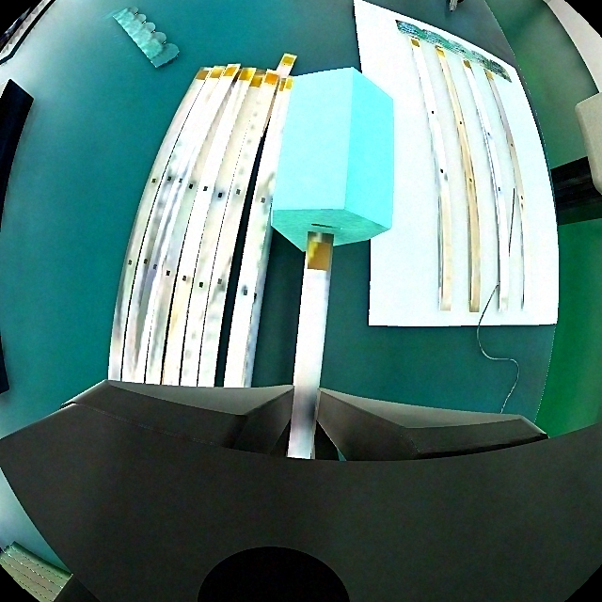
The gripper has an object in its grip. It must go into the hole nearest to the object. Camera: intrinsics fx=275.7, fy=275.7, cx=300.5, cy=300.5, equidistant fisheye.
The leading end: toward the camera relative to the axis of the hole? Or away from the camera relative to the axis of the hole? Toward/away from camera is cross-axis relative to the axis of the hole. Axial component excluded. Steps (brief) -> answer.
Leading end at (320, 233), hole at (326, 226)
Gap along the axis ≈ 1.1 mm
Pushed straight in, it lands at (321, 229)
Its miss has a component of 4.1 px away from the camera
Scale that way ≈ 0.7 px/mm
Offset = 4.1 / 0.7 = 5.9 mm
Final answer: Away
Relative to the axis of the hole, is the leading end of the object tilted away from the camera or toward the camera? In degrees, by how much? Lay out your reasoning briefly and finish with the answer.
If it were straight, the object would be seen about 77° from end-on
It's seen about 75° from end-on
Its back end leans 77 - 75 = 2° toward the camera, so its leading end points away from the camera
Final answer: 2° away
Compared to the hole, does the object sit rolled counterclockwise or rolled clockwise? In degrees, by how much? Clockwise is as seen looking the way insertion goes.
7° counterclockwise
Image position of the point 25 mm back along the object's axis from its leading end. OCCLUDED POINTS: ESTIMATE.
(314, 305)
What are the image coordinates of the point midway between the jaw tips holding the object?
(304, 403)
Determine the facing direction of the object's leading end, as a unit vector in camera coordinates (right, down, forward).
[0.10, -1.00, 0.00]
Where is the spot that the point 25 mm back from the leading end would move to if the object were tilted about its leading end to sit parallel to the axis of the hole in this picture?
(312, 305)
